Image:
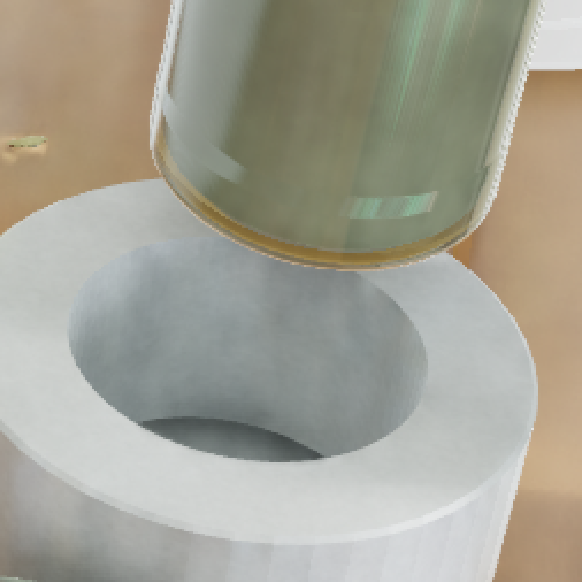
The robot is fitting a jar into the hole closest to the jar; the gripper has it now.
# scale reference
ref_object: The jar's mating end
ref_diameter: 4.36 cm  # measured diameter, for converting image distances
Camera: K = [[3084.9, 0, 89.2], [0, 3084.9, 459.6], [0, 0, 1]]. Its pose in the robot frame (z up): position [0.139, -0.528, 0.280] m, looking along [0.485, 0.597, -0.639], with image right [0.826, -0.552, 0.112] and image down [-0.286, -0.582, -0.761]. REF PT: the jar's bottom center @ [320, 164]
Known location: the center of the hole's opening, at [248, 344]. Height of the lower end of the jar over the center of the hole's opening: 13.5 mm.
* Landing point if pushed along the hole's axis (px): [303, 252]
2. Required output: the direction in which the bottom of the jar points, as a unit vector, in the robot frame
[0.03, 0.06, -1.00]
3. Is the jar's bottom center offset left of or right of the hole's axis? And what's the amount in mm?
4.7 mm right
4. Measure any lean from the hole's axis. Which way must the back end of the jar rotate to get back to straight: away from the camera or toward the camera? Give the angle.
Away from the camera, 4°
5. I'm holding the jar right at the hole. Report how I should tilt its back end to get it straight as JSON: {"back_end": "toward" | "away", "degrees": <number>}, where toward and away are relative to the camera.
{"back_end": "away", "degrees": 4}
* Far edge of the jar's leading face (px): [339, 64]
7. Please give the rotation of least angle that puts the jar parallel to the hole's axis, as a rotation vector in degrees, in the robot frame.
[-4, 2, 0]
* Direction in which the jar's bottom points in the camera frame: [-0.12, 0.72, 0.69]
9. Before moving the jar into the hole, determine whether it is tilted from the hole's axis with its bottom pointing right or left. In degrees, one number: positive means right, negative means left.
-1
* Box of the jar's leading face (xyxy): [148, 59, 491, 278]
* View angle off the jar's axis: 53°
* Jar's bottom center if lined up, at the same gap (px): [264, 254]
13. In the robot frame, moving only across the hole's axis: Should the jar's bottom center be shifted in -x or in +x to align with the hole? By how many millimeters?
17.7 mm -x
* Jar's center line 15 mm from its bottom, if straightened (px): [340, 62]
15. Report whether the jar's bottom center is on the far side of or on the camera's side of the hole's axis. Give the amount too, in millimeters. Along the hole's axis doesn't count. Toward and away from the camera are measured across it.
21.1 mm to the far side
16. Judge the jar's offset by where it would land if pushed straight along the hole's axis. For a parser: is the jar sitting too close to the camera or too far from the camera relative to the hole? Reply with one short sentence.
It is too far from the camera.
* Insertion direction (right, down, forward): [-0.11, 0.76, 0.64]
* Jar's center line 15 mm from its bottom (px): [342, 67]
